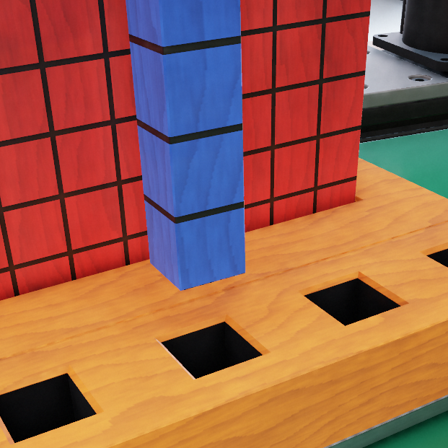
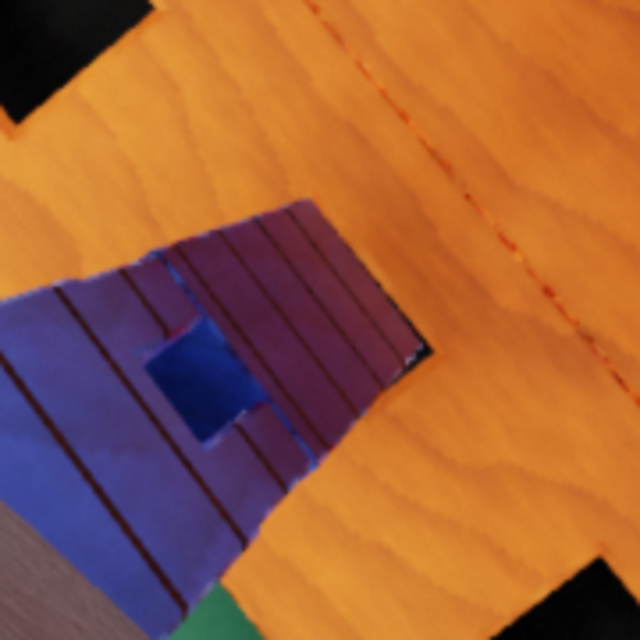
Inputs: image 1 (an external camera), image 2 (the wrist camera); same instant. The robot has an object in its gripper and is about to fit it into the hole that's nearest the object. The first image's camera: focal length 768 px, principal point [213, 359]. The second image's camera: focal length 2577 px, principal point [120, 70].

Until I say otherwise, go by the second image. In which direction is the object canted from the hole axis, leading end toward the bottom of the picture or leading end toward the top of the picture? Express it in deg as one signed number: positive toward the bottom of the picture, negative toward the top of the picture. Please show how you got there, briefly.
Leading end at [292, 326]
50 mm back along its center line: [169, 410]
If it were straight, that would be at [144, 424]
The difference has a component of 14.9 px toward the top of the picture
At about 17.85 px/mm, that's 14.9 / 17.85 = 0.8 mm
Its back end leans asin(0.8 / 50) = 1° that way, so its leading end points toward the bottom of the picture
=> 1
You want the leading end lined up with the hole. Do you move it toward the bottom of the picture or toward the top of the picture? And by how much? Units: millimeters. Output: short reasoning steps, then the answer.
Leading end at [292, 326], hole at [299, 336]
Gap along the axis ≈ 16.1 mm
Pushed straight in, it lands at [325, 304]
Its miss has a component of 32.7 px toward the top of the picture
Scale that way ≈ 12.3 px/mm
Offset = 32.7 / 12.3 = 2.7 mm
=> 2.7 mm down
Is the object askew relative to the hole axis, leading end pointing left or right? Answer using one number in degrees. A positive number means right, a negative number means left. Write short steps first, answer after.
Leading end at [292, 326]
50 mm back along its center line: [169, 410]
If it were straight, that would be at [144, 424]
The difference has a component of 24.4 px right
At about 17.56 px/mm, that's 24.4 / 17.56 = 1.4 mm
Its back end leans asin(1.4 / 50) = 2° that way, so its leading end points left
=> -2
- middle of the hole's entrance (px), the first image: [211, 344]
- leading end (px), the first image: [197, 268]
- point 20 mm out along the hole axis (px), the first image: [207, 256]
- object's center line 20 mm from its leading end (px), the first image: [191, 168]
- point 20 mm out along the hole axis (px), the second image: [254, 367]
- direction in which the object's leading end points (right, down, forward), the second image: [0.20, 0.00, 0.98]
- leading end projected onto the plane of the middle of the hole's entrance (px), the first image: [200, 338]
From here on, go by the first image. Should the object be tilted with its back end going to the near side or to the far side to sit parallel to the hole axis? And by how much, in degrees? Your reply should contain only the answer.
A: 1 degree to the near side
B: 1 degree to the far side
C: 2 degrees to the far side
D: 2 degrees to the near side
D
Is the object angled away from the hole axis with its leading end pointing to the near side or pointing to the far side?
near side
